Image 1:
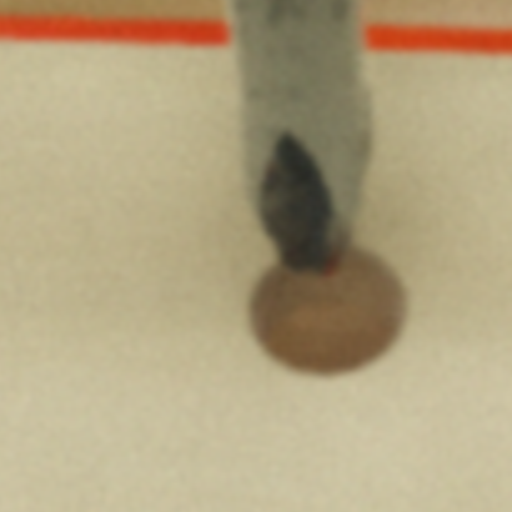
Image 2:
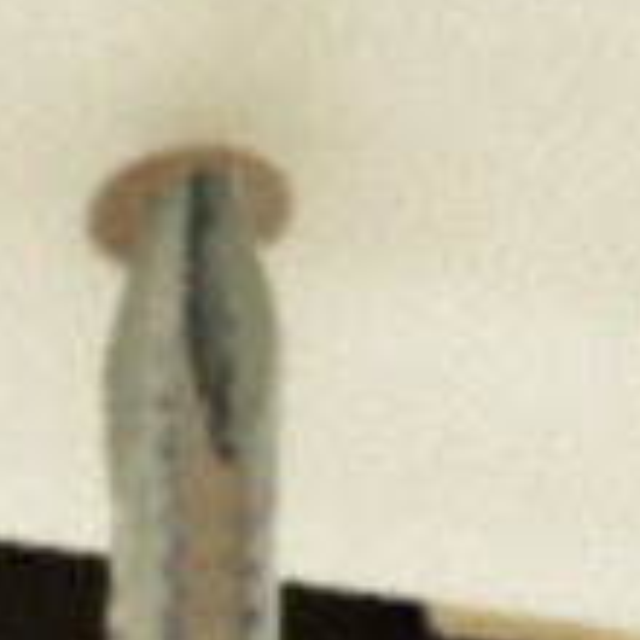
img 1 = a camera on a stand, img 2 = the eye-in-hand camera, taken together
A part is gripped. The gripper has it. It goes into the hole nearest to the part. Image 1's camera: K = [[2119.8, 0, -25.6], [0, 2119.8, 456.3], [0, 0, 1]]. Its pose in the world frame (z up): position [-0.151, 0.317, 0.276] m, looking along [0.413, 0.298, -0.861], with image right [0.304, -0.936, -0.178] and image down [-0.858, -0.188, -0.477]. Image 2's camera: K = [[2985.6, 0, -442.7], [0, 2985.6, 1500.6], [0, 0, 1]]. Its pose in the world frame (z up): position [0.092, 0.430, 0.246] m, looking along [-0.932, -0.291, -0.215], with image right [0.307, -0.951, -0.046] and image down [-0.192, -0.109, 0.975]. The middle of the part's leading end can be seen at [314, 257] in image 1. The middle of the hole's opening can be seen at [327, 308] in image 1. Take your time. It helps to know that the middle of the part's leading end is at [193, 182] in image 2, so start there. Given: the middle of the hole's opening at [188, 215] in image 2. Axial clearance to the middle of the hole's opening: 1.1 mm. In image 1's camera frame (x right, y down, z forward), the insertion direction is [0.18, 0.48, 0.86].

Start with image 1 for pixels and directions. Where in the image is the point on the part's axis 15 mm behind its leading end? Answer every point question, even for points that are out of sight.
[306, 149]
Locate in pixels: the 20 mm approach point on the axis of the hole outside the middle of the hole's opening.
[318, 168]
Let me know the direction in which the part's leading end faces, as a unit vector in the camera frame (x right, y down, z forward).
[0.18, 0.49, 0.85]
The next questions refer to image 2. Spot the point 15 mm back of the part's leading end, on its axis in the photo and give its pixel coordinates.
[193, 395]
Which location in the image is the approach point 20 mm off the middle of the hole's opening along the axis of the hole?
[188, 497]
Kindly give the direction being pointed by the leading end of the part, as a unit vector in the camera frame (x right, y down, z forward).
[0.05, -0.97, 0.23]
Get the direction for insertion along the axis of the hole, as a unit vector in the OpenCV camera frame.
[0.05, -0.98, 0.22]
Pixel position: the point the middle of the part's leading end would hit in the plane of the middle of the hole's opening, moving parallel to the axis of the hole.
[193, 167]
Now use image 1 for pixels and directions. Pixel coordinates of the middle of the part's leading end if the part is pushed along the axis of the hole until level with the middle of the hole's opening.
[315, 263]
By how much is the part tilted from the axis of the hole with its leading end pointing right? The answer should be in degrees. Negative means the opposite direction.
0
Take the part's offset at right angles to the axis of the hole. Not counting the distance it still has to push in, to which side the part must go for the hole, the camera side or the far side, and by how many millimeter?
To the camera side, 4.6 mm.
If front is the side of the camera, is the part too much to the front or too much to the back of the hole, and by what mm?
Too much to the back, 4.6 mm.
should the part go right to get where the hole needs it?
yes
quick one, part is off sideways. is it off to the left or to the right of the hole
to the left
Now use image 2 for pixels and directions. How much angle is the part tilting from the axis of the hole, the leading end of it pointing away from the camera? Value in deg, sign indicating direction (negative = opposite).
1
